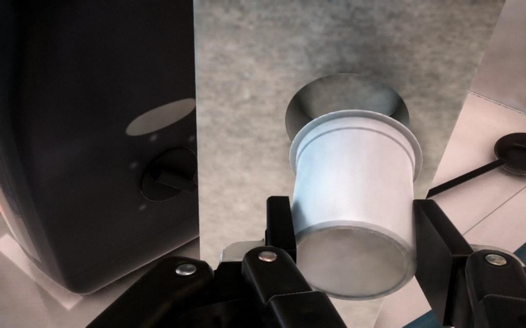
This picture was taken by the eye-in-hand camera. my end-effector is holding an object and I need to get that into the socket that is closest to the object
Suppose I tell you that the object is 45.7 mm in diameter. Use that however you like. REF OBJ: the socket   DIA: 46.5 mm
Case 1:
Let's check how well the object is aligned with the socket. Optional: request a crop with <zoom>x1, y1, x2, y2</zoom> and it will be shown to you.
<zoom>190, 20, 490, 320</zoom>
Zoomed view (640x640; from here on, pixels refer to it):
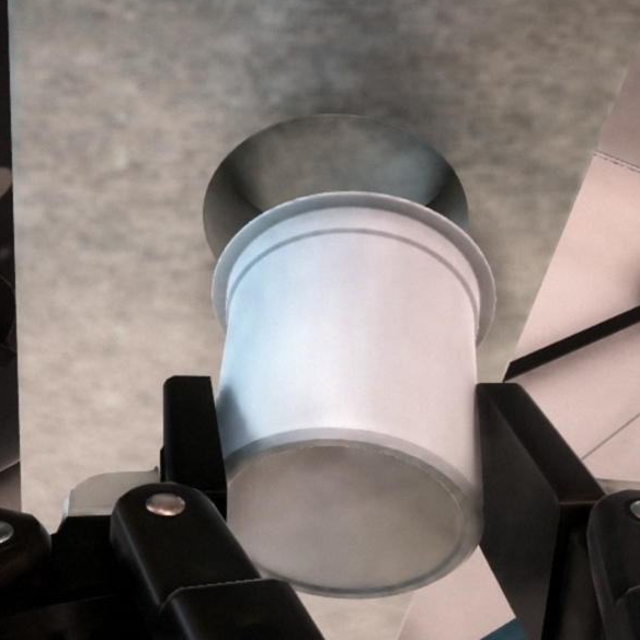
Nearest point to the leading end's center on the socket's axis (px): (328, 297)
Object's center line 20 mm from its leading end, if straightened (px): (347, 386)
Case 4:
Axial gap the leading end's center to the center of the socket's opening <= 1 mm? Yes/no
No
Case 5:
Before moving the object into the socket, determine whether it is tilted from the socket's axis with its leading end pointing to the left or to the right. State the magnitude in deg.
0.4° right
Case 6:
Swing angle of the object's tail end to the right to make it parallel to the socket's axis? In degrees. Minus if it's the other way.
0.4
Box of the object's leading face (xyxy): [212, 187, 495, 391]
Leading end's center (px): (350, 297)
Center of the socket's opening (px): (333, 224)
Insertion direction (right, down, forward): [0.15, -0.68, 0.72]
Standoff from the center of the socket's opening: 19.4 mm
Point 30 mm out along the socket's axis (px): (325, 343)
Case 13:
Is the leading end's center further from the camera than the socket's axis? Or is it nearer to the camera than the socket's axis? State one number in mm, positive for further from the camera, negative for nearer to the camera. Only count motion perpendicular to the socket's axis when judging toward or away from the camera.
-0.4
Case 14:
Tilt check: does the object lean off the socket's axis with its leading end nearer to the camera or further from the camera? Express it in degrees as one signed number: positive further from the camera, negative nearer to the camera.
-0.1
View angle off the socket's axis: 39.1°
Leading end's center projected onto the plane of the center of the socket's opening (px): (354, 223)
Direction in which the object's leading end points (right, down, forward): [0.15, -0.68, 0.71]
